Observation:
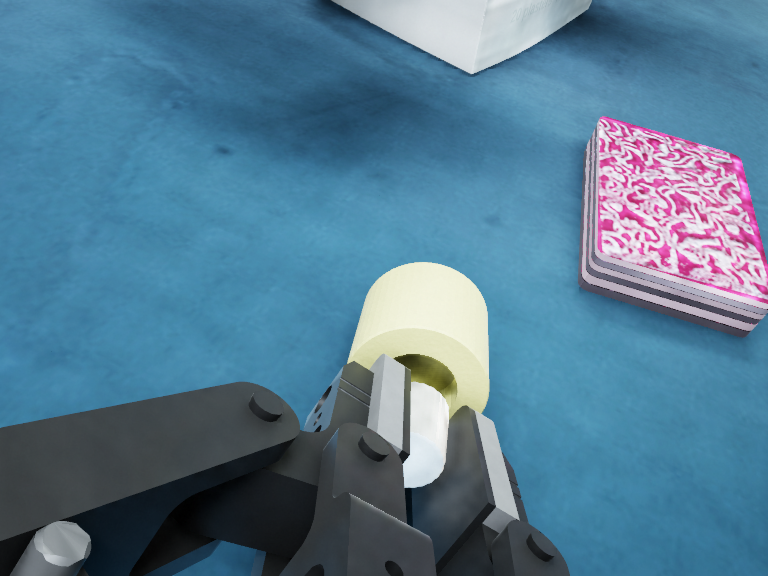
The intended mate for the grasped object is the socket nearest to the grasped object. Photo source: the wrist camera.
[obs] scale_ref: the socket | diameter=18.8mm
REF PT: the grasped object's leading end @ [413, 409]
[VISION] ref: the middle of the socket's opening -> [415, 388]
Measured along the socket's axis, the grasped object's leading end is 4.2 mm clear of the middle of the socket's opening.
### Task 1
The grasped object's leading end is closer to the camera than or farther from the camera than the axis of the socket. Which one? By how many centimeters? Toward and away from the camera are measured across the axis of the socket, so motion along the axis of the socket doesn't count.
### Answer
farther, 0.27 cm

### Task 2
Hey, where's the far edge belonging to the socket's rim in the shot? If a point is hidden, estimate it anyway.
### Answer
[411, 420]

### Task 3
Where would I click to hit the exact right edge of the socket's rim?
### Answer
[457, 394]

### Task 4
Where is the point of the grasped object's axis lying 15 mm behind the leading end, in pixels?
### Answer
[406, 456]

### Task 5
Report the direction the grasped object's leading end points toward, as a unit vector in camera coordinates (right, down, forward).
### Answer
[0.13, -0.48, 0.87]

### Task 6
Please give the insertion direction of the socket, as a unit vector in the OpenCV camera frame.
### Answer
[0.12, -0.48, 0.87]

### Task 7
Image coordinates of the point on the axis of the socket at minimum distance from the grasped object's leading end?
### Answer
[414, 400]

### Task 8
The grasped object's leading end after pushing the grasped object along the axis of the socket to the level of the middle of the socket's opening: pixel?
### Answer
[415, 397]
